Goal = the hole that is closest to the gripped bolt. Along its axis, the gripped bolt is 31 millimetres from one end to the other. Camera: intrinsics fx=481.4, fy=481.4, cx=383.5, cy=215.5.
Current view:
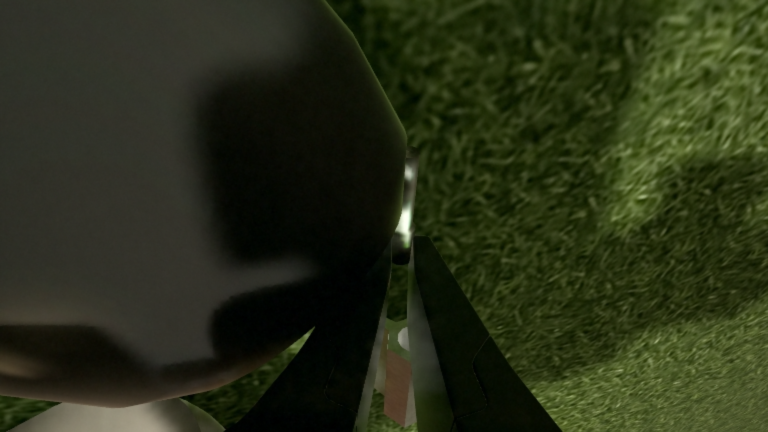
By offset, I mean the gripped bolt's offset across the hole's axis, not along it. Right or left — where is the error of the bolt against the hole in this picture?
Left
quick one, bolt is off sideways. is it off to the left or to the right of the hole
to the left
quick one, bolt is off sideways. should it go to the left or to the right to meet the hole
to the right
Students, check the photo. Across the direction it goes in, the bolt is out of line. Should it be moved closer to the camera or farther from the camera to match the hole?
Closer
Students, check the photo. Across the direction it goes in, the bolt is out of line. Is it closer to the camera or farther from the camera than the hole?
Farther
